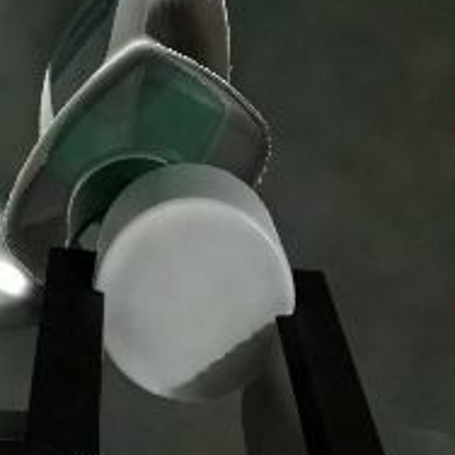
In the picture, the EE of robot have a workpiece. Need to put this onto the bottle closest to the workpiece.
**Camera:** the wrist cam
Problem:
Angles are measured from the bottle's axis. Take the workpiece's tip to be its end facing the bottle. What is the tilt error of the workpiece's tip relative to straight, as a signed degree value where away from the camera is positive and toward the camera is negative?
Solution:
+10°

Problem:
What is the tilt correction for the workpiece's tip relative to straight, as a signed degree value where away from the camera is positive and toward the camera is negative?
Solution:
-10°

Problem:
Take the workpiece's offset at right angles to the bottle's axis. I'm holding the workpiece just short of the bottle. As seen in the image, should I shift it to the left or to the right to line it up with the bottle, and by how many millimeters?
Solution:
To the left, 7 mm

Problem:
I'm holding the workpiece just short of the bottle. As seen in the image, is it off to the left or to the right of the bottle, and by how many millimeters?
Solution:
To the right, 7 mm

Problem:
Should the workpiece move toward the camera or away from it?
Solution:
away

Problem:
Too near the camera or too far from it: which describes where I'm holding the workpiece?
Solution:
Too near the camera.
